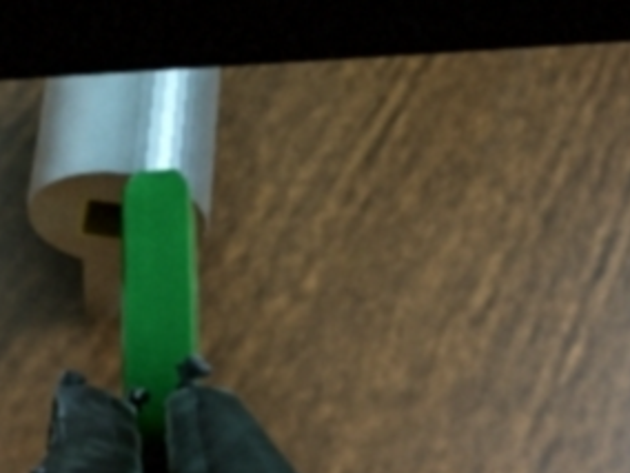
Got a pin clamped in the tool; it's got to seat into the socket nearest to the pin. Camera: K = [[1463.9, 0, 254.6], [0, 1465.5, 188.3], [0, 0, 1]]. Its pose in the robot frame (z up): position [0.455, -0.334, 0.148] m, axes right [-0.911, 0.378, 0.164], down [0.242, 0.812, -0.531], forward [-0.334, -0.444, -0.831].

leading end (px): (158, 179)
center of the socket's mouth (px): (117, 221)
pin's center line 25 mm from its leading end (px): (163, 433)
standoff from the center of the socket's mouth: 3 mm
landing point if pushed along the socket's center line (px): (161, 149)
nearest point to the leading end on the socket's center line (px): (114, 249)
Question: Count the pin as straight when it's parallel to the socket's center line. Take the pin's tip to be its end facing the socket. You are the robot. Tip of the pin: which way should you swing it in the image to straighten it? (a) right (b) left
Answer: a
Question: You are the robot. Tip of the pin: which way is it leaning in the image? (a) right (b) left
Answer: b
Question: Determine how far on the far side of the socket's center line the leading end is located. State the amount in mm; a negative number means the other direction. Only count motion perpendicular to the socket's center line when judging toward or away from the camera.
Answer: -14
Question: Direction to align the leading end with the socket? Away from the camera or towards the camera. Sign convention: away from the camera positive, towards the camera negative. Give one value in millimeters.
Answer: 14
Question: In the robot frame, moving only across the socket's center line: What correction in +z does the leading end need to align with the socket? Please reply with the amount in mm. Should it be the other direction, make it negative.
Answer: -14
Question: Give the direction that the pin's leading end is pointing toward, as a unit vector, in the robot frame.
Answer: [-0.34, -0.94, -0.01]
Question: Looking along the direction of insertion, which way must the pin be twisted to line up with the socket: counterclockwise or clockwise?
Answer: clockwise
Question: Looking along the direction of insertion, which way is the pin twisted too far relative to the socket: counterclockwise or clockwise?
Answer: counterclockwise
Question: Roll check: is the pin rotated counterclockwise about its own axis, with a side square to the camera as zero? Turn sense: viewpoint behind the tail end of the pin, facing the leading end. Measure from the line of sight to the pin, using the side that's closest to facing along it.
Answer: yes
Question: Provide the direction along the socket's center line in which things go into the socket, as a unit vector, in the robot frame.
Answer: [-0.43, -0.90, 0.00]
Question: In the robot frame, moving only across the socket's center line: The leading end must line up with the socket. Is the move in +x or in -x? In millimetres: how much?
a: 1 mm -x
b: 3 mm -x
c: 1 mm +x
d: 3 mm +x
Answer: d
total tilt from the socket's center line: 6°
